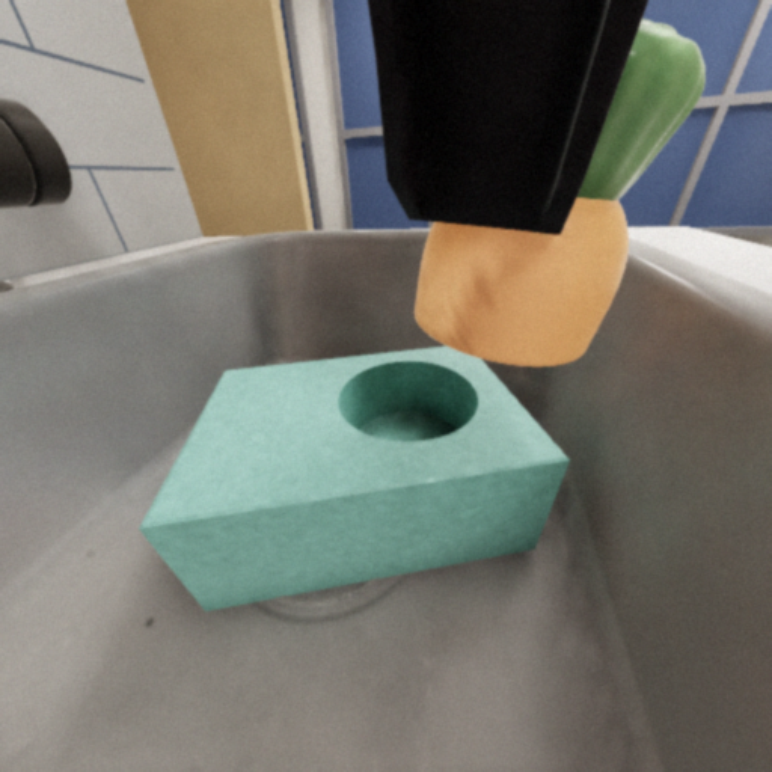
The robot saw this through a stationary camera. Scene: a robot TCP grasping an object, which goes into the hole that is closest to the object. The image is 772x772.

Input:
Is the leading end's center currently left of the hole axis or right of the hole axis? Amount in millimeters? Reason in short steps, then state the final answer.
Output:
Leading end at x=495, y=323, hole at x=406, y=394
Gap along the axis ≈ 24.7 mm
Pushed straight in, it lands at x=481, y=409
Its miss has a component of 75.5 px right
Scale that way ≈ 3.59 px/mm
Offset = 75.5 / 3.59 = 21.0 mm
Answer: 21.0 mm right
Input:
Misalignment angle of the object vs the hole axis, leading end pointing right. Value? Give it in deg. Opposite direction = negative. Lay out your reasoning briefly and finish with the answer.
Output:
Leading end at x=495, y=323
10 mm back along its center line: x=508, y=279
If it were straight, that would be at x=502, y=279
The difference has a component of 6.7 px right
At about 5.0 px/mm, that's 6.7 / 5.0 = 1.3 mm
Its back end leans asin(1.3 / 10) = 7° that way, so its leading end points left
Answer: -7
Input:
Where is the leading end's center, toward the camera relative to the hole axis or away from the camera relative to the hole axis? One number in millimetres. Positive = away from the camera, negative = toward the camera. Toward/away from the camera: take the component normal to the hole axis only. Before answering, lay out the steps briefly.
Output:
Leading end at x=495, y=323, hole at x=406, y=394
Gap along the axis ≈ 24.7 mm
Pushed straight in, it lands at x=481, y=409
Its miss has a component of 9.7 px toward the camera
Scale that way ≈ 2.07 px/mm
Offset = 9.7 / 2.07 = 4.7 mm
Answer: -4.7
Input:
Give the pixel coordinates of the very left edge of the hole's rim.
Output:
x=341, y=389
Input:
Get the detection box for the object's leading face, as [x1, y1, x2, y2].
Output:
[413, 294, 585, 368]
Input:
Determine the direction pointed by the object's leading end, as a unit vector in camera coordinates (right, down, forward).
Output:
[-0.08, 0.80, 0.59]
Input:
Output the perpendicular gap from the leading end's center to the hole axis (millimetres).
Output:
21.6
